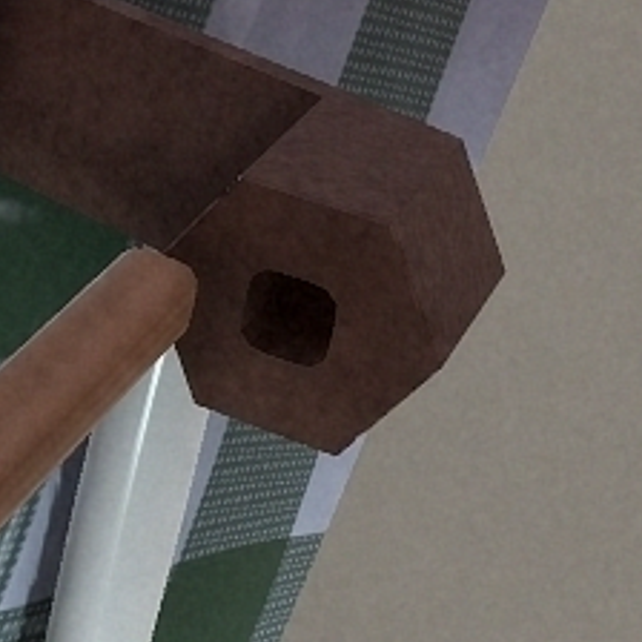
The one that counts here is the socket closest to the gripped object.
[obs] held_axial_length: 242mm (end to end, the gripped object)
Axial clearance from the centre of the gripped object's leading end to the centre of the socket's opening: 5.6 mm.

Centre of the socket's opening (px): (288, 318)

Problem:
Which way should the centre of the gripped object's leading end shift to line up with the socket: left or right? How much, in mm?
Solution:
8.0 mm right

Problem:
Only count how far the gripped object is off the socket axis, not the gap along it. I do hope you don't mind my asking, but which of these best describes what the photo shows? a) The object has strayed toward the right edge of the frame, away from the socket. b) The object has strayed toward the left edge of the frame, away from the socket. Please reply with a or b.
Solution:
b
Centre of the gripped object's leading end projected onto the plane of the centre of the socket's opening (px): (186, 259)
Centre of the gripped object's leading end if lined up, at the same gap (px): (263, 347)

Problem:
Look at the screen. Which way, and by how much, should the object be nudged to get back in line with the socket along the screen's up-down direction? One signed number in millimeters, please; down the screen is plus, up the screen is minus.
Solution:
+2.8 mm

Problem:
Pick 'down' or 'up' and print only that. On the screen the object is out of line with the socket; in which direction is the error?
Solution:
up
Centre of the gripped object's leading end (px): (159, 286)
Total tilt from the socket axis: 0°
